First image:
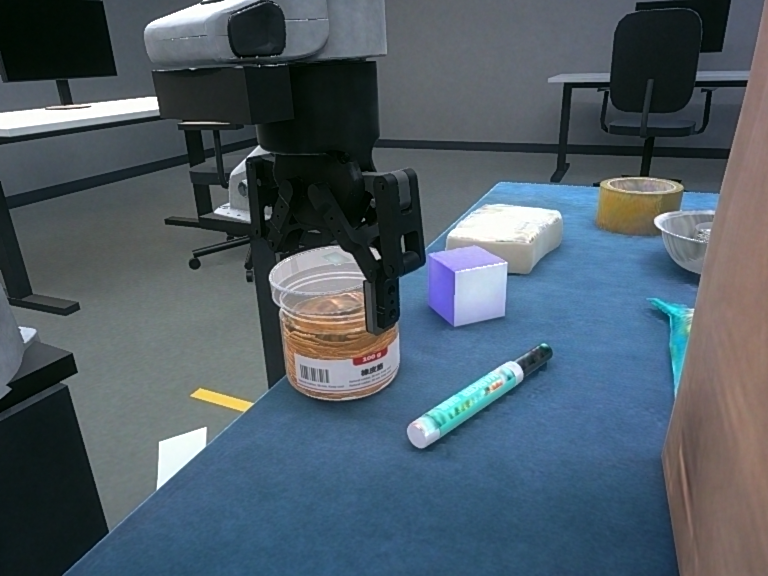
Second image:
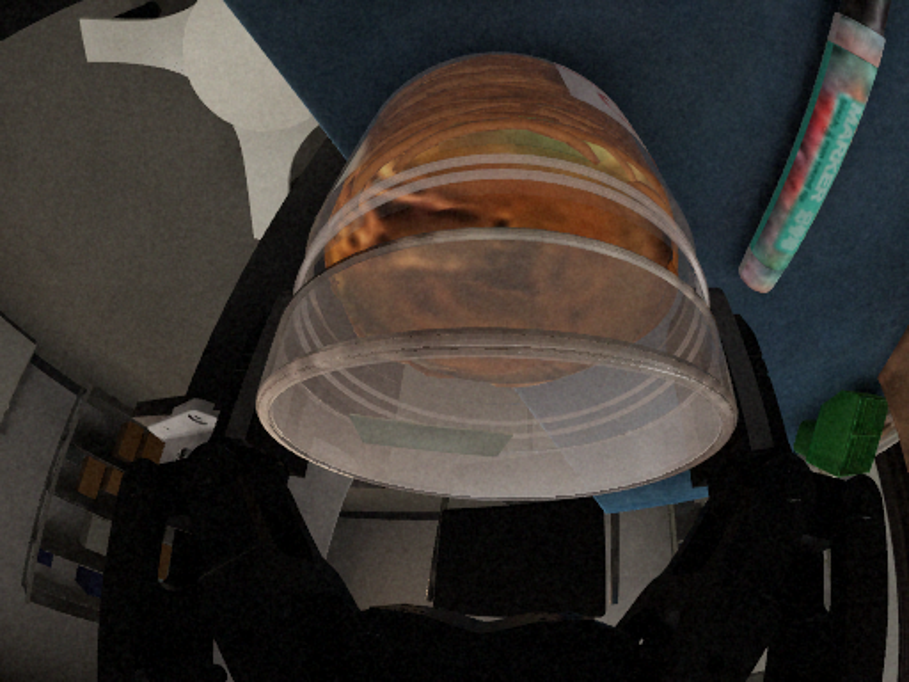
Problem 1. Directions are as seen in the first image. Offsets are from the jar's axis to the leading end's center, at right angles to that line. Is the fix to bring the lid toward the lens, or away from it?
Away from the lens, 1.6 mm.

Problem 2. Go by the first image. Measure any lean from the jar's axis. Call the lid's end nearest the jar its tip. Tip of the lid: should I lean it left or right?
Left.

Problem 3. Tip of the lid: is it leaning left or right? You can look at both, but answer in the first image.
Right.

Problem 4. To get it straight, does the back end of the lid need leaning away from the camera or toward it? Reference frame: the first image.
Away from the camera

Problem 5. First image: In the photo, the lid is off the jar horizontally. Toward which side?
The left side

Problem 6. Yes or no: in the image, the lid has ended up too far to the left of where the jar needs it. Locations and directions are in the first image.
Yes

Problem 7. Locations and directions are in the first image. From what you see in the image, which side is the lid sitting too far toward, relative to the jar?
The left
